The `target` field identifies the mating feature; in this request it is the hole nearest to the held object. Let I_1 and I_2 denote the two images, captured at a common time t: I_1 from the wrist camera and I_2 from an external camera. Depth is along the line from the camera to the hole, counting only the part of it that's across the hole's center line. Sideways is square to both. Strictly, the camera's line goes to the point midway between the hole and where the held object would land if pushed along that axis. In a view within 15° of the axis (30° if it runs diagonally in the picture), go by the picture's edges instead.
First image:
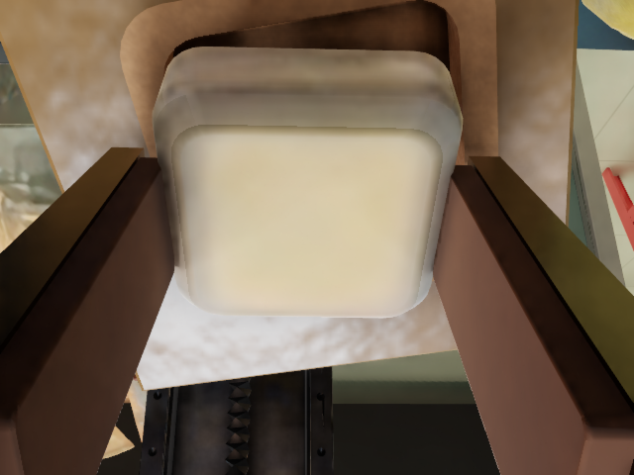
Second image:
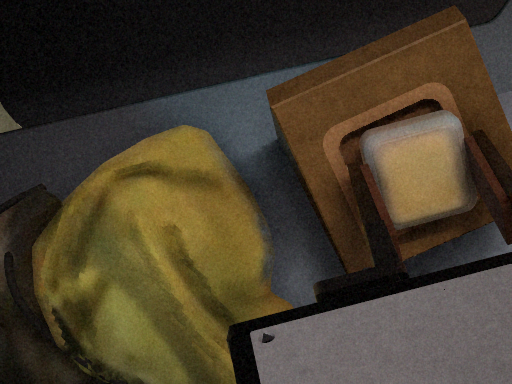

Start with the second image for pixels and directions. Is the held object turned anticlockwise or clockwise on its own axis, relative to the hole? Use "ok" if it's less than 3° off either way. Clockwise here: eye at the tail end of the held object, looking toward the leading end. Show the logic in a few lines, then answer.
Across its leading end, its midline runs from (367,180) to (464,154)
Matched to the hole, that would run from (369,188) to (461,146)
So it's rolled about 11° clockwise
So: Clockwise

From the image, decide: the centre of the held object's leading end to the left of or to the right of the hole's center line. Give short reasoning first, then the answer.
Leading end at (415,167), hole at (405,164)
Gap along the axis ≈ 3.8 mm
Pushed straight in, it lands at (413,163)
Its miss has a component of 7.2 px to the right
Scale that way ≈ 2.98 px/mm
Offset = 7.2 / 2.98 = 2.4 mm
So: Right

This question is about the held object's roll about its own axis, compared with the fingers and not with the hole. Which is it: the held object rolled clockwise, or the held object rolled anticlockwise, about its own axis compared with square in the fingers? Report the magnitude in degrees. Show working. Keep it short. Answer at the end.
Across its leading end, its midline runs from (367,180) to (464,154)
Square in the fingers, that would run from (367,180) to (464,154)
So it's rolled about 0°
So: 0°

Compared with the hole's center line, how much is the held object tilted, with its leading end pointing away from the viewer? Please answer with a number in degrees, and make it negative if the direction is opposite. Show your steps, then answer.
If it were straight, the held object would be seen about 23° from end-on
It's seen about 14° from end-on
Its tail end leans 23 - 14 = 9° toward the viewer, so its leading end points away from the viewer
So: +9

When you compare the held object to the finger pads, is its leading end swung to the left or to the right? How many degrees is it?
0°

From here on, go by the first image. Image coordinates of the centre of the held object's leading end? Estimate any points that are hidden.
(306,166)

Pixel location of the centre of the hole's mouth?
(325,157)

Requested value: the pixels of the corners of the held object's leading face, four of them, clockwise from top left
(160,39), (457,48), (419,264), (187,259)

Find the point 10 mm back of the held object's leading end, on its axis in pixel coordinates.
(305,215)

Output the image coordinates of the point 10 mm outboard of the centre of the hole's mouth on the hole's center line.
(328,193)

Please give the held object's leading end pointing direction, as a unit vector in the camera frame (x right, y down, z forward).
[0.00, -0.66, 0.75]

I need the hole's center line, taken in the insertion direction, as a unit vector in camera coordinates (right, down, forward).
[-0.02, -0.54, 0.84]

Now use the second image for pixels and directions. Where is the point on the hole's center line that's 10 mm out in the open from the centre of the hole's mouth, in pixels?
(411,174)

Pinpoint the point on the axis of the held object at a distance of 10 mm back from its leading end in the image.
(420,173)

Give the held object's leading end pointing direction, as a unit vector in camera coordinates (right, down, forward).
[-0.05, -0.21, 0.98]

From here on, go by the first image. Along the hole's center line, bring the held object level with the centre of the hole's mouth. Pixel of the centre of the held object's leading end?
(306,153)
